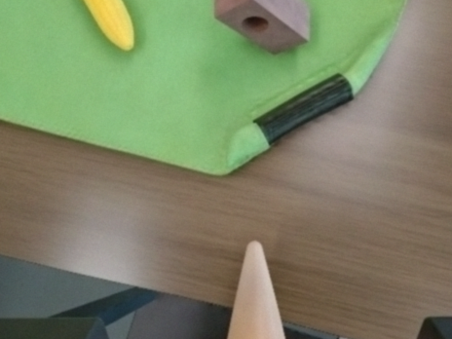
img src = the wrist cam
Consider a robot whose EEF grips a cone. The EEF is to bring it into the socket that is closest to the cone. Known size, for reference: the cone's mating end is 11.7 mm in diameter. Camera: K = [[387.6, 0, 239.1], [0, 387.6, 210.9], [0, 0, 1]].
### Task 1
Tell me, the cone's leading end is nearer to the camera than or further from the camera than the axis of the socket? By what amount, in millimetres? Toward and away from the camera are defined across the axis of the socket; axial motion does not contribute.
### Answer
0.6 mm nearer
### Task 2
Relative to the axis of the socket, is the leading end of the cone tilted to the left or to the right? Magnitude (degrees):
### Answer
1.2° left
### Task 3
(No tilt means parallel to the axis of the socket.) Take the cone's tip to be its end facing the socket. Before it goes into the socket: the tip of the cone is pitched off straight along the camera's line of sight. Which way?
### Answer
Away from the lens
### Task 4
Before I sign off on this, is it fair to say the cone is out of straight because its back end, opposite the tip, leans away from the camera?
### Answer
No
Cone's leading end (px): (254, 241)
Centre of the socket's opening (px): (254, 24)
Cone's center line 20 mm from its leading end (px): (255, 289)
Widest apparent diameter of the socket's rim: 28 px
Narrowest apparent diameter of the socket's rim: 16 px
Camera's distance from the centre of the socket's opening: 19.0 cm
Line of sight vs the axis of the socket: 59.2°
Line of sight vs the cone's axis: 76.1°
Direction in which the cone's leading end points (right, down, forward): [0.00, -0.95, 0.31]
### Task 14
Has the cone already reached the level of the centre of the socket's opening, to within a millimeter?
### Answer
No
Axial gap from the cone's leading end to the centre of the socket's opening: 95.1 mm
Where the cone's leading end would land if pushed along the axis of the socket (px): (256, 24)
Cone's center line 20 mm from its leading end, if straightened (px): (253, 289)
